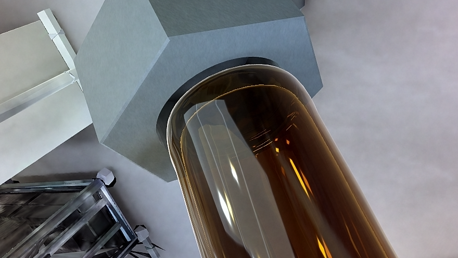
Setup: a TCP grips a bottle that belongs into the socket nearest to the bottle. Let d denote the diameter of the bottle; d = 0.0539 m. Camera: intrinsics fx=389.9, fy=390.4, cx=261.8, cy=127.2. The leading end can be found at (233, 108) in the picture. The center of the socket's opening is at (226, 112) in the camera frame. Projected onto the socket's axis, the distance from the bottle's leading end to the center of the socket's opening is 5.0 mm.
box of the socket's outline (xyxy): [155, 56, 289, 156]
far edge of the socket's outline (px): (243, 141)
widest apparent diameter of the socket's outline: 145 px
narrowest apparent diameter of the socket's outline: 81 px
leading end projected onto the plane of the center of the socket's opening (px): (228, 99)
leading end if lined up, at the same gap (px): (231, 121)
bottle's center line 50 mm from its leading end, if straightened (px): (300, 225)

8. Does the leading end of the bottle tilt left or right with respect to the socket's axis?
right

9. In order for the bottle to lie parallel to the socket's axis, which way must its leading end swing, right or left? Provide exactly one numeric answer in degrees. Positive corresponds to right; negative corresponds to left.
-6

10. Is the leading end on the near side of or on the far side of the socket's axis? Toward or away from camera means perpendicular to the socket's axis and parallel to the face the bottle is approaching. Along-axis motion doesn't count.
near side

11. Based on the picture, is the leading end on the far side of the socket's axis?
no
